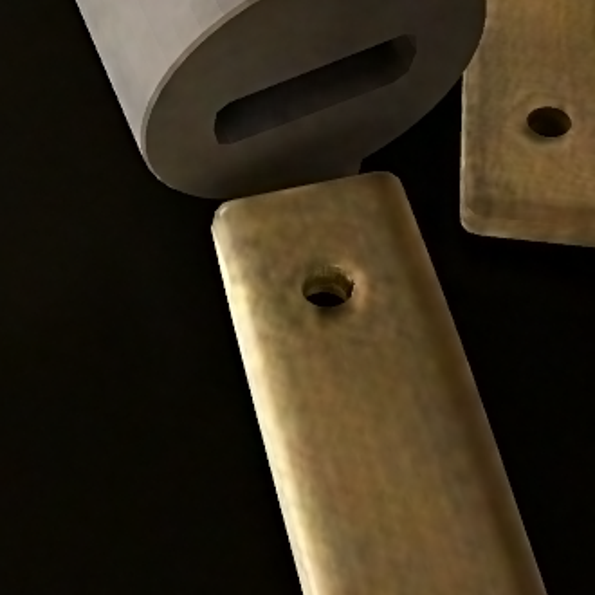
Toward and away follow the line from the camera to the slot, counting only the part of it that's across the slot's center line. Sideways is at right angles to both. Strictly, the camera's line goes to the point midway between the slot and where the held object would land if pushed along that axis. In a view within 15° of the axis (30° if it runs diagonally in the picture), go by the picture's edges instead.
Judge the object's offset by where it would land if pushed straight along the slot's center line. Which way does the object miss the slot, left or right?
left

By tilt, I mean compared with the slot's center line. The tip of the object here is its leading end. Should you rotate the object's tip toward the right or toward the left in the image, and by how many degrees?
Toward the left, 9.5°

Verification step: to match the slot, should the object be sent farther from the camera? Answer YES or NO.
NO

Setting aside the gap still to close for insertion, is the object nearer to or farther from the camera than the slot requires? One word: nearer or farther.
farther
